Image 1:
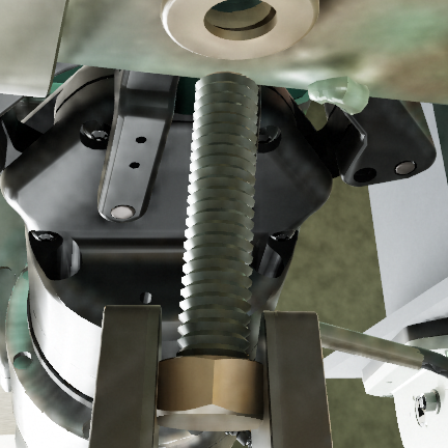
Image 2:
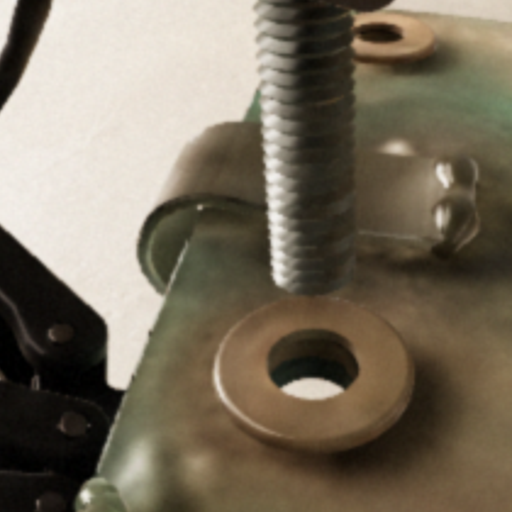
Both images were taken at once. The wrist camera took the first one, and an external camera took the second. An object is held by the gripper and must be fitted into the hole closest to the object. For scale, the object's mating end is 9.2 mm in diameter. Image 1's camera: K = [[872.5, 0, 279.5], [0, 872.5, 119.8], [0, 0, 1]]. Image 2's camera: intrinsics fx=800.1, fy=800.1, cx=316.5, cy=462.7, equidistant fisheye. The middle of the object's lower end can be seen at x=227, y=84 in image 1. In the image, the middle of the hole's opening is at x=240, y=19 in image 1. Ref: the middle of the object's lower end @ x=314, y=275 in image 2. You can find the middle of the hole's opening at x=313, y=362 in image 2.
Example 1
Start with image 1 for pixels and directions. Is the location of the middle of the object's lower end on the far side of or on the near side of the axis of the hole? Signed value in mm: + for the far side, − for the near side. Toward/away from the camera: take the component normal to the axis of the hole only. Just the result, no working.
-0.5
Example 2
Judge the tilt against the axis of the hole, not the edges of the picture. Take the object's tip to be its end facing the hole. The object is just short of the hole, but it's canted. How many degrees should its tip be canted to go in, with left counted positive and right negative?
+6°
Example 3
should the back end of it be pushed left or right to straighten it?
right
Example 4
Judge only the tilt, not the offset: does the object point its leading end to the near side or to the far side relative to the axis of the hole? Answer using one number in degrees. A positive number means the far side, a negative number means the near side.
-1
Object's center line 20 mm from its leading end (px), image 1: x=220, y=214
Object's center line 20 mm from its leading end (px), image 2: x=307, y=110
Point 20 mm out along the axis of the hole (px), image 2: x=313, y=230
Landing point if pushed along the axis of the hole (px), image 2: x=314, y=346
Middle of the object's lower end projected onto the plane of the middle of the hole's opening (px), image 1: x=223, y=18
